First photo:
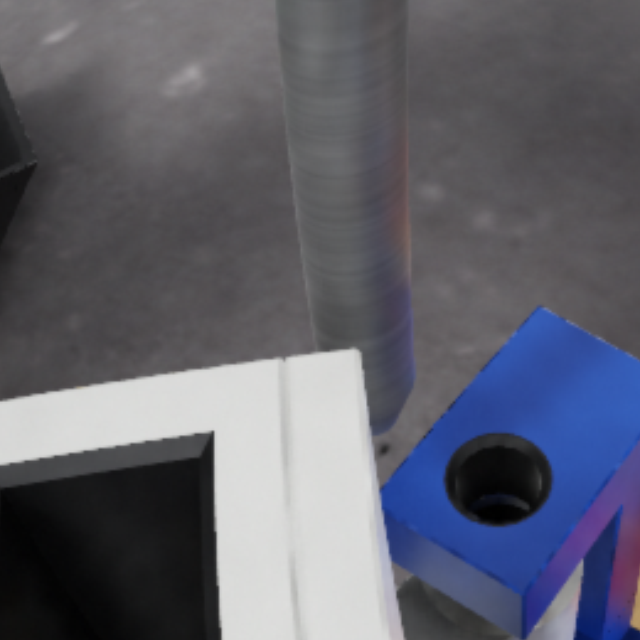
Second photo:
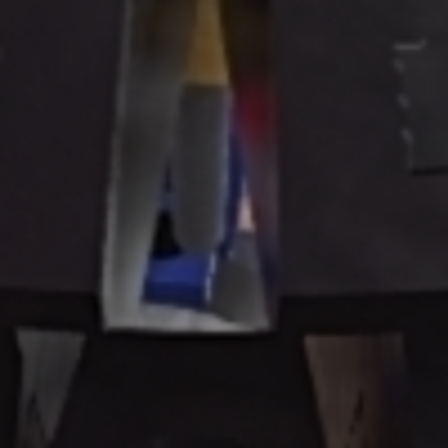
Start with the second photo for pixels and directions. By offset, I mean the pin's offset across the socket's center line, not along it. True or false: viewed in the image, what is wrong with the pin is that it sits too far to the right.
True
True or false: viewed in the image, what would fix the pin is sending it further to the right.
False
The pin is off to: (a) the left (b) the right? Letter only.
b
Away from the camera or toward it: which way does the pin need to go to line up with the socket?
away
